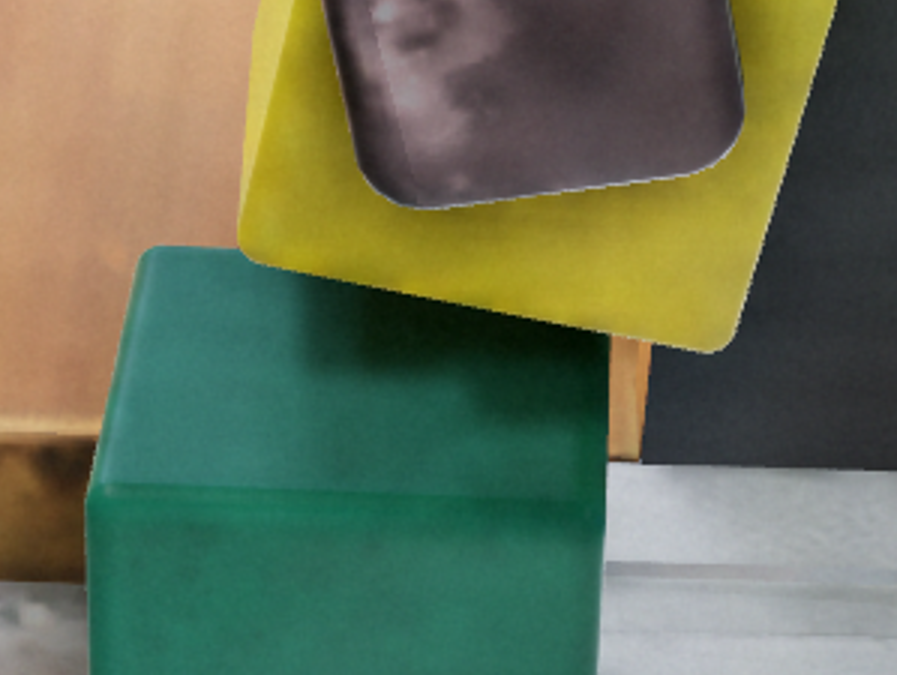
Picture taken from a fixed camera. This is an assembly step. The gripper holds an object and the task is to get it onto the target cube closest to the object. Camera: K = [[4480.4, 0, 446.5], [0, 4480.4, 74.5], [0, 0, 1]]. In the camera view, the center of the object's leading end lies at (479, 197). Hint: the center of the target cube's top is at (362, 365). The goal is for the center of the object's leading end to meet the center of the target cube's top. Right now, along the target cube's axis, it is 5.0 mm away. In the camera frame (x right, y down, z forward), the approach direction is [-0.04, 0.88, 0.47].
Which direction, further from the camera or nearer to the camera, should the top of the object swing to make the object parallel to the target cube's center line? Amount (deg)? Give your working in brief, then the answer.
If it were straight, the object would be seen about 61° from end-on
It's seen about 62° from end-on
Its top leans 62 - 61 = 1° further from the camera, so its leading end points nearer to the camera
So: 1 degree nearer

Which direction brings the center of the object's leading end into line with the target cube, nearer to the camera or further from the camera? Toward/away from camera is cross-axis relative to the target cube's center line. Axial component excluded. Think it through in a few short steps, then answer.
Leading end at (479, 197), target cube at (362, 365)
Gap along the axis ≈ 5.0 mm
Pushed straight on, it lands at (475, 268)
Its miss has a component of 101.7 px further from the camera
Scale that way ≈ 8.56 px/mm
Offset = 101.7 / 8.56 = 11.9 mm
So: nearer

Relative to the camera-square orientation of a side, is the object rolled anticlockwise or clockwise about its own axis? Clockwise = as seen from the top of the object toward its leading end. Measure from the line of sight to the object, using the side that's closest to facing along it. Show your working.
Across its leading end, its midline runs from (239, 148) to (717, 245)
Square to the camera, that would run from (242, 134) to (716, 260)
So it's rolled about 7° anticlockwise
So: anticlockwise

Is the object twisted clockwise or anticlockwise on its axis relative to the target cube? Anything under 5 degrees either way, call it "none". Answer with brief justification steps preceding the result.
Across its leading end, its midline runs from (239, 148) to (717, 245)
Matched to the target cube, that would run from (239, 144) to (717, 250)
So it's rolled about 2° anticlockwise
So: none

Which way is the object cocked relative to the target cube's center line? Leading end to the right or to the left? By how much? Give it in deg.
10 degrees left

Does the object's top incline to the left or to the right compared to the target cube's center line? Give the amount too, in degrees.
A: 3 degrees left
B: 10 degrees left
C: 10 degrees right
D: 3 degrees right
C

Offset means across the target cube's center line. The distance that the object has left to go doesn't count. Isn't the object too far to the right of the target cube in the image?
Yes

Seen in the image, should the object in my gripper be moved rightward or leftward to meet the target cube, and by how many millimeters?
Leftward, 6.5 mm

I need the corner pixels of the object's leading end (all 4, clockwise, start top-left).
(249, 40), (706, 133), (729, 368), (227, 268)
